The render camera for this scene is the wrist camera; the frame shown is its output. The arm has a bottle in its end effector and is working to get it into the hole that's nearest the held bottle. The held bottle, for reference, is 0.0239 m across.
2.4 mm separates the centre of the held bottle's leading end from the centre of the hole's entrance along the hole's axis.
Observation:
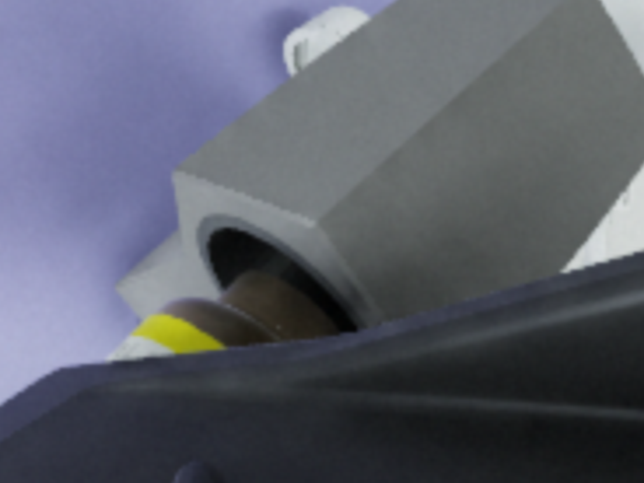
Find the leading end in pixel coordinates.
(292,325)
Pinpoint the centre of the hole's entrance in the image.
(293,324)
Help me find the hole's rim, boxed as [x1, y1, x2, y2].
[207, 228, 385, 413]
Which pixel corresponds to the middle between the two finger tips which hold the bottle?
(91,468)
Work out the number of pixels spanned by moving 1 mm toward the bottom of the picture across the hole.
8.4
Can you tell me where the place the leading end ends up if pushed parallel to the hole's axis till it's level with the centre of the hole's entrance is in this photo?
(307,311)
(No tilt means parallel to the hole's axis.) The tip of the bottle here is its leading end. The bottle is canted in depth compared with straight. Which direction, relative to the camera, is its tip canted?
Away from the camera
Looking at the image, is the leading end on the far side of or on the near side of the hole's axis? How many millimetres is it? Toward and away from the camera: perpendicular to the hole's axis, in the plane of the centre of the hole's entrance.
Near side, 6 mm
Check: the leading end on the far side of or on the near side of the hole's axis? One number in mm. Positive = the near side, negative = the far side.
6
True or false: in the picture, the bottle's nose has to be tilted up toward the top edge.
False
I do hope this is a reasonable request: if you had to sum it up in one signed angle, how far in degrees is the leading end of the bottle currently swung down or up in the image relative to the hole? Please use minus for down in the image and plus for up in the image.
+4°
